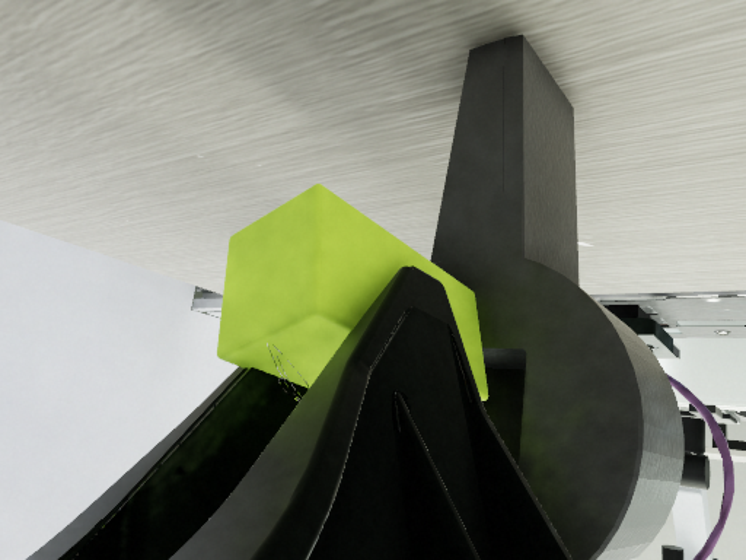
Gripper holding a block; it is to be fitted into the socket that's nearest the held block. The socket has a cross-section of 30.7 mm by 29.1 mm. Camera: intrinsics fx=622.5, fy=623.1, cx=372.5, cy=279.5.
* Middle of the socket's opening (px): (458, 417)
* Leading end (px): (436, 359)
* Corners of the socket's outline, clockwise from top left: (410, 345), (527, 349), (516, 503), (394, 480)
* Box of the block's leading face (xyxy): [391, 291, 491, 428]
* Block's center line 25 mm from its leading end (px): (363, 320)
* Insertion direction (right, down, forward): [0.58, 0.27, 0.77]
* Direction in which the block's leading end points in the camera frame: [0.64, 0.39, 0.66]
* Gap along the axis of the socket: 3 mm
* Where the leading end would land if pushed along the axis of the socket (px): (442, 361)
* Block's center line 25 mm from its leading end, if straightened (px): (371, 336)

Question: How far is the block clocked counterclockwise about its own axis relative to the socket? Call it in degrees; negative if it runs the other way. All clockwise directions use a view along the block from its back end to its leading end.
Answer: 18

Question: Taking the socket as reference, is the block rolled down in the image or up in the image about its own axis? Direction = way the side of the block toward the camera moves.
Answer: Up

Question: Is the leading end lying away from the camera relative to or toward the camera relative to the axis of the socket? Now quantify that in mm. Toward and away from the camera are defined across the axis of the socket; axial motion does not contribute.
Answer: 7 mm away

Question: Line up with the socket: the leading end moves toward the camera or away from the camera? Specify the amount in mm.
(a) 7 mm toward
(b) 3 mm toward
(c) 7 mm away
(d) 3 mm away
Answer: a

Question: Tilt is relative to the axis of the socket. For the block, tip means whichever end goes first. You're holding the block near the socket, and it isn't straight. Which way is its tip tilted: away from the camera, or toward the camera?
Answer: toward

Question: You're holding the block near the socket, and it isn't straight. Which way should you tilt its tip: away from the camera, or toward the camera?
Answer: away

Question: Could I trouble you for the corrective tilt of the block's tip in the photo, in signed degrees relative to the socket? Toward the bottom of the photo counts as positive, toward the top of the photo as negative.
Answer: -6°

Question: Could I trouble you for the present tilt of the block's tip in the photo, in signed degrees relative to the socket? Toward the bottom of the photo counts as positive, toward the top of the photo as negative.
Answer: +6°
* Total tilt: 10°
